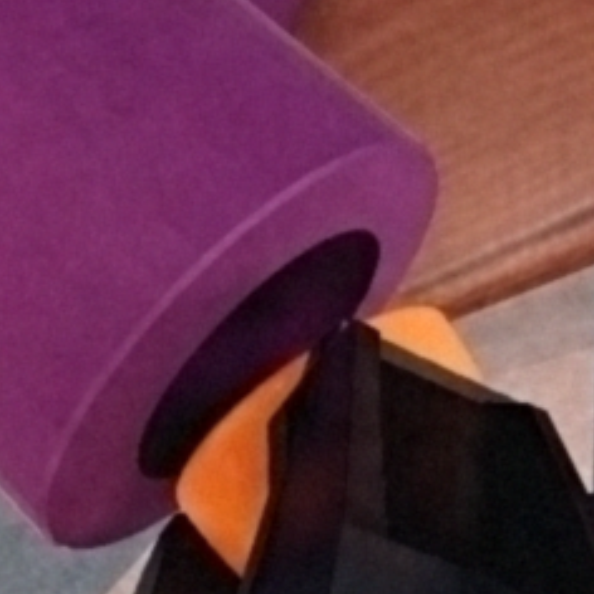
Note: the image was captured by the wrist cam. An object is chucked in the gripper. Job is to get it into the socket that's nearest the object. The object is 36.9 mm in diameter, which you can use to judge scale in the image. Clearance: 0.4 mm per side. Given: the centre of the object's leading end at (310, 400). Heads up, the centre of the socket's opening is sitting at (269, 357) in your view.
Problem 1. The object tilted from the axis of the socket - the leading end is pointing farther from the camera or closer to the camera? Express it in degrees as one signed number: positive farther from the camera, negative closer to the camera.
5
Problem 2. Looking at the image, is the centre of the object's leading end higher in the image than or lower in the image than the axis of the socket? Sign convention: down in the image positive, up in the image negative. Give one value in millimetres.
0.4
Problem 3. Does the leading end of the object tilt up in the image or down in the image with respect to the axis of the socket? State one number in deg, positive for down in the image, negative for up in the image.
-10
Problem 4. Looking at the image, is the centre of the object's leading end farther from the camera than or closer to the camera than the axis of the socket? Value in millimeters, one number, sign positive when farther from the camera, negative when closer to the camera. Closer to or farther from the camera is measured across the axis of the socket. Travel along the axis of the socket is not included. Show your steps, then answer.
Leading end at (310, 400), socket at (269, 357)
Gap along the axis ≈ 6.5 mm
Pushed straight in, it lands at (271, 364)
Its miss has a component of 6.3 px farther from the camera
Scale that way ≈ 2.51 px/mm
Offset = 6.3 / 2.51 = 2.5 mm
Answer: 2.5
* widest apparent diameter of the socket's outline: 332 px
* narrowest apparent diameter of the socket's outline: 100 px
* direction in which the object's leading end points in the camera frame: [-0.59, -0.75, 0.30]
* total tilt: 11 degrees
